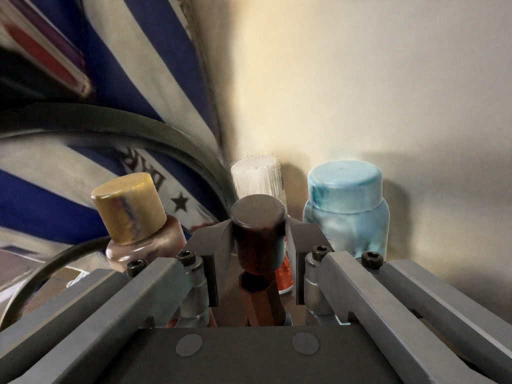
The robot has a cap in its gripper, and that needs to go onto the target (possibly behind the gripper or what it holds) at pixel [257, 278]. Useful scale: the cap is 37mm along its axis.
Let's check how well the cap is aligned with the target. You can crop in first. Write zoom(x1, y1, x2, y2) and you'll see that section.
zoom(170, 180, 320, 330)
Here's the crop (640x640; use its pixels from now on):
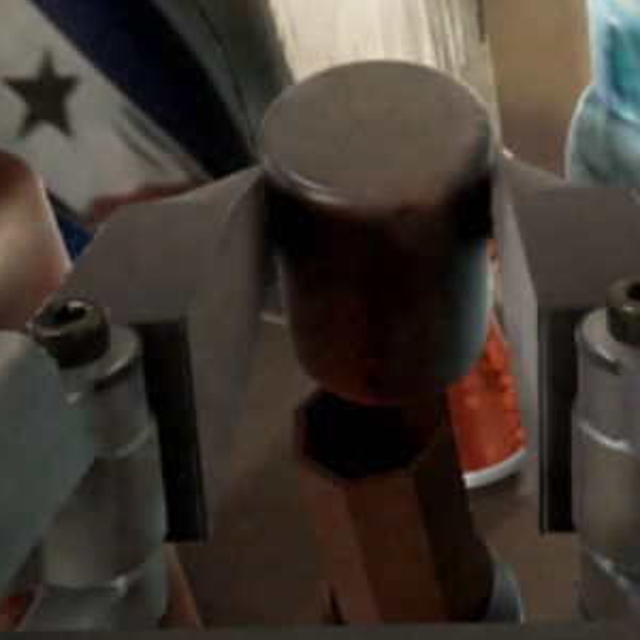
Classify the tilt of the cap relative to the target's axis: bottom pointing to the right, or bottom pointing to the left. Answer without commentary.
Left
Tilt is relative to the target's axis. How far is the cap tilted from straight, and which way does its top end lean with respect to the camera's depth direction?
11.1 degrees, top end toward the camera
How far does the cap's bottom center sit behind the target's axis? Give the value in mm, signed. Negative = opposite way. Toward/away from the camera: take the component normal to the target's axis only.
7.4
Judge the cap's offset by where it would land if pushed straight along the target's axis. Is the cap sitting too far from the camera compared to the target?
Yes
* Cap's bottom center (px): (387, 320)
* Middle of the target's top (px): (371, 418)
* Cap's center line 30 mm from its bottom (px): (374, 163)
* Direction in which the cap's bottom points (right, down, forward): [0.07, 0.82, 0.56]
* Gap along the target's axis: 10.0 mm
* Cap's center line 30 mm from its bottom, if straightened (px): (346, 142)
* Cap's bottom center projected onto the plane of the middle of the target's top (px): (400, 372)
